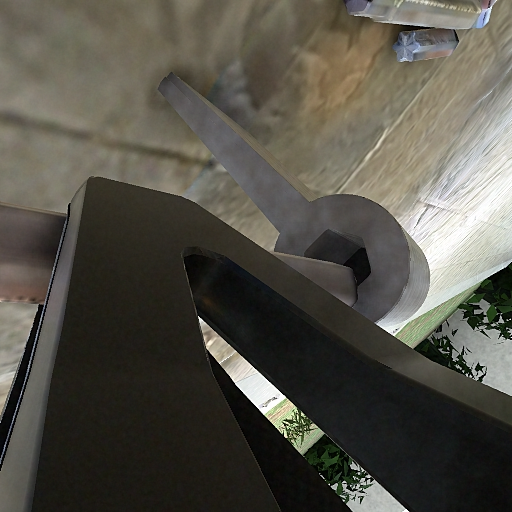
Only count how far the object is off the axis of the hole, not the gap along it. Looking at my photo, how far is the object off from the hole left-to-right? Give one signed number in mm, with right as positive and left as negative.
+1.0 mm
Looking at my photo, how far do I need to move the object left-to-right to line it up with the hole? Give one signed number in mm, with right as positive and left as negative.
-1.0 mm
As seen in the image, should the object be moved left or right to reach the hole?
Left
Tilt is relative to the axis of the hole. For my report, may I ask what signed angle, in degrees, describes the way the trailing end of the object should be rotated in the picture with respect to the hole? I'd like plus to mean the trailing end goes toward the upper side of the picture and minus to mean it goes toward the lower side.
-3°
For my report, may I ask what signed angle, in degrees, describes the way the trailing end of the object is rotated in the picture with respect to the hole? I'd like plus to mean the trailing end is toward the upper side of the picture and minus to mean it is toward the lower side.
+3°
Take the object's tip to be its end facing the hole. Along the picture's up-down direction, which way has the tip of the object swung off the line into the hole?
Downward
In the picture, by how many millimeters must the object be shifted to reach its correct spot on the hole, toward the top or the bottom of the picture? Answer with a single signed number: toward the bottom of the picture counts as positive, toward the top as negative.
-5.6 mm
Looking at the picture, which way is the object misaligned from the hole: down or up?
Down
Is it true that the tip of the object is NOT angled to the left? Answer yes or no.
yes
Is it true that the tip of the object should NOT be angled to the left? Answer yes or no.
no
